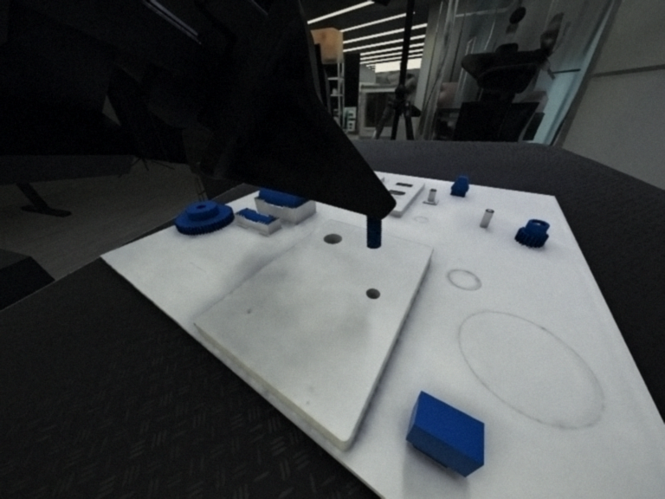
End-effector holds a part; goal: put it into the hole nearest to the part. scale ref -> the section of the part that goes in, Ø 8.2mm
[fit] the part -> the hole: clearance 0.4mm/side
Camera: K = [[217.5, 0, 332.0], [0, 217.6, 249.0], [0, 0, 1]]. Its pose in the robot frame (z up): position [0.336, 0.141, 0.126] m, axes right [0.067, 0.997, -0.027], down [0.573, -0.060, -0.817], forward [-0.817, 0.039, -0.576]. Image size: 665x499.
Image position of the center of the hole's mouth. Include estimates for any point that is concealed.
[373, 293]
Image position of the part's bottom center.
[374, 245]
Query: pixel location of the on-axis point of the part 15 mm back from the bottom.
[374, 220]
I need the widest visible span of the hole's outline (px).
14 px
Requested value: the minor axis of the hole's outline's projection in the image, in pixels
10 px
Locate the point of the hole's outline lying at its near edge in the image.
[372, 298]
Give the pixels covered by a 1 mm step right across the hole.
1.6
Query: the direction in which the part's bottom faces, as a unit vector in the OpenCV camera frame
[0.08, 0.90, 0.43]
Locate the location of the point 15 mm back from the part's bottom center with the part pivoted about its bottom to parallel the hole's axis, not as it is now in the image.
[376, 222]
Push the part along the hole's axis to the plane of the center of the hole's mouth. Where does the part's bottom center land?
[369, 289]
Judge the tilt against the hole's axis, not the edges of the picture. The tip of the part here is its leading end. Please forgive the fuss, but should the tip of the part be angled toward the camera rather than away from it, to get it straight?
No
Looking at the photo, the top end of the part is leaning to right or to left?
left
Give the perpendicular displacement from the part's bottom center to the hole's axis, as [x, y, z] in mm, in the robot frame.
[3.7, 1.6, 0.0]
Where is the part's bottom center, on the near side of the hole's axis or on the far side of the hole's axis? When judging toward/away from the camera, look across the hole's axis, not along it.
far side
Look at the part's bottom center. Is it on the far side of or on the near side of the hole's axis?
far side
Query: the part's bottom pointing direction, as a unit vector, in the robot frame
[0.17, 0.04, -0.98]
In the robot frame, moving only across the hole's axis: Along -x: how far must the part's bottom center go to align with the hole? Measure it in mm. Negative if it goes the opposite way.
-3.7
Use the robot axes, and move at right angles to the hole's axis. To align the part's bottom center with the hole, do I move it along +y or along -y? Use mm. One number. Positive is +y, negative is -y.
1.6
